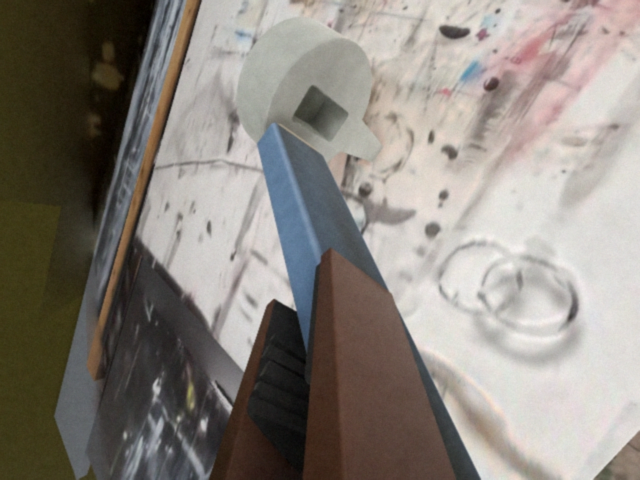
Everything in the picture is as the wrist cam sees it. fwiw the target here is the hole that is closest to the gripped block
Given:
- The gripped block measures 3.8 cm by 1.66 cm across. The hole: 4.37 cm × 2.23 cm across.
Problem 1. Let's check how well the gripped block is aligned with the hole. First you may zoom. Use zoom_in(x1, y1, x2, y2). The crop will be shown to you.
zoom_in(140, 10, 460, 330)
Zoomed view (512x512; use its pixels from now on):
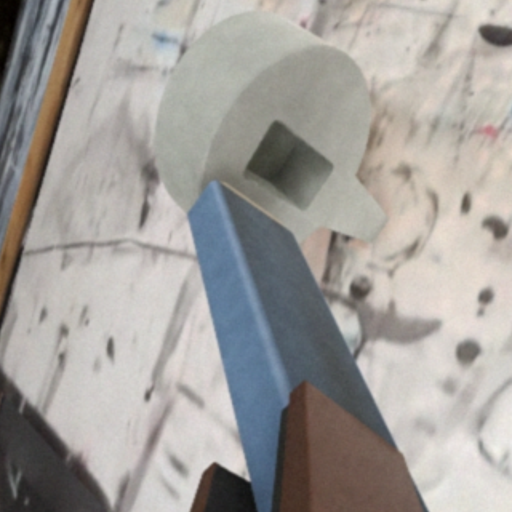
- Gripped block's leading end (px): (240, 218)
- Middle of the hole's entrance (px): (292, 170)
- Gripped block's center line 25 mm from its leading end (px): (255, 260)
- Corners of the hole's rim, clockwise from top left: (275, 116), (335, 166), (304, 212), (240, 175)
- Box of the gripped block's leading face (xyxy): [191, 177, 285, 254]
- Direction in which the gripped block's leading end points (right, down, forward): [-0.27, -0.75, 0.61]
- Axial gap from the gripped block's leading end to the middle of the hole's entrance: 8 mm
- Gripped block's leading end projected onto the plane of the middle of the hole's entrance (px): (227, 206)

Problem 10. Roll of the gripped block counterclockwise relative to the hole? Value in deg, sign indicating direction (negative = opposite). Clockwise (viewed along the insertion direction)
-1

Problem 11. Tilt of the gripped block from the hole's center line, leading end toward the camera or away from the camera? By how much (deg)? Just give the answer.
20 degrees away

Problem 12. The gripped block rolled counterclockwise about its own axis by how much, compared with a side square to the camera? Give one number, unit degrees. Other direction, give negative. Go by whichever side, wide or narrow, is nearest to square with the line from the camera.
33

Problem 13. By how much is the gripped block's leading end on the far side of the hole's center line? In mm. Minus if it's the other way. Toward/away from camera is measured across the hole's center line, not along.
-16

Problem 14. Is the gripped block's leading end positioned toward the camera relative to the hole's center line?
Yes
